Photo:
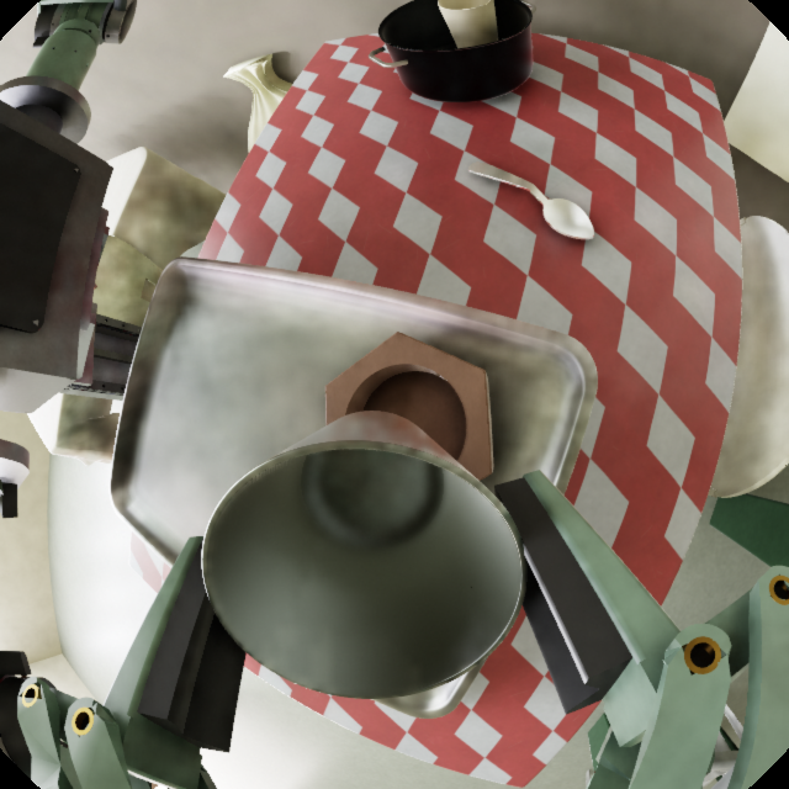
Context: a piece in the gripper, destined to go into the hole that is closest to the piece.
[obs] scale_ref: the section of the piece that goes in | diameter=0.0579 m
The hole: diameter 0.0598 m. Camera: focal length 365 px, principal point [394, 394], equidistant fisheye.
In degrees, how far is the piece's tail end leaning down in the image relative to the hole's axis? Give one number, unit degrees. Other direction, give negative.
15
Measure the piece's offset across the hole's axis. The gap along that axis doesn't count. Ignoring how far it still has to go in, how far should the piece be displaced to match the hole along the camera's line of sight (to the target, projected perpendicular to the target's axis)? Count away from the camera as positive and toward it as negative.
-5.9 mm
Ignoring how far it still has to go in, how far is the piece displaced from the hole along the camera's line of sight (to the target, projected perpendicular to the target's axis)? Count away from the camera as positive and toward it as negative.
+5.9 mm
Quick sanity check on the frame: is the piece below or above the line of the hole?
Below
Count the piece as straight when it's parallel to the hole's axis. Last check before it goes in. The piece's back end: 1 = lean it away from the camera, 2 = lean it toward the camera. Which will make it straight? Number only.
1
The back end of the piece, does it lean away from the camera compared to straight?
No
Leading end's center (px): [372, 479]
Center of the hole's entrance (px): [402, 427]
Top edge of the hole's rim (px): [392, 365]
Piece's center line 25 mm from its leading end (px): [370, 505]
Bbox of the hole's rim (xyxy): [344, 364, 466, 490]
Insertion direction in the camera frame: [0.30, 0.10, 0.95]
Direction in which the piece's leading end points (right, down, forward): [-0.02, -0.12, 0.99]
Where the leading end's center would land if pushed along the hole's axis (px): [397, 471]
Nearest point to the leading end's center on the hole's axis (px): [379, 426]
